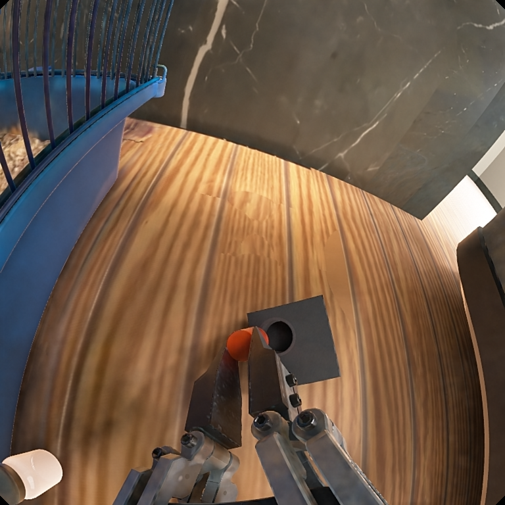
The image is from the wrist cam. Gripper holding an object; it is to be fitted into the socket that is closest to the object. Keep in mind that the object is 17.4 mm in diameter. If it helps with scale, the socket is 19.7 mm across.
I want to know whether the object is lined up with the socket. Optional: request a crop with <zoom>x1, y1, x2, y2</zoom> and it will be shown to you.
<zoom>180, 250, 320, 390</zoom>
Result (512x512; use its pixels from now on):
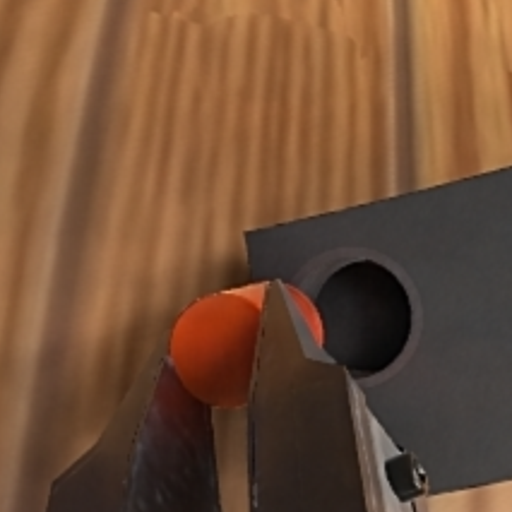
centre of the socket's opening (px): (350, 318)
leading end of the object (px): (270, 334)
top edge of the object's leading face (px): (262, 281)
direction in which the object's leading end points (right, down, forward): [0.27, 0.25, 0.93]
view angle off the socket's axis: 13°
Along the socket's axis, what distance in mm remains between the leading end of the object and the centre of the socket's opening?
Hard to tell when looking along the axis: roughly 0 to 6 mm. A look from the side would settle it.
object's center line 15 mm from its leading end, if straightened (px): (238, 338)
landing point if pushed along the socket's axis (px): (271, 334)
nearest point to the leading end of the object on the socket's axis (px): (349, 318)
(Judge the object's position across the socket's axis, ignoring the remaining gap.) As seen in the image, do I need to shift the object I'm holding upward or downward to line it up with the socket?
upward
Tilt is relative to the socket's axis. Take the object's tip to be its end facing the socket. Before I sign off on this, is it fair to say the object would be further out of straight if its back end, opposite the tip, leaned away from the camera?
No
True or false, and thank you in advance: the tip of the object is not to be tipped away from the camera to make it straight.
True
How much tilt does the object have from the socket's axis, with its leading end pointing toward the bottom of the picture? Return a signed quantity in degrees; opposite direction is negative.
-4
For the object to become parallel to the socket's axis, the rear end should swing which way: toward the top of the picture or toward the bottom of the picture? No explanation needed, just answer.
up
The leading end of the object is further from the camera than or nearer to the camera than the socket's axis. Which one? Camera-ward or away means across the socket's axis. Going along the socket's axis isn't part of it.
further
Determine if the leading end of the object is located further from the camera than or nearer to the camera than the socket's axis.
further
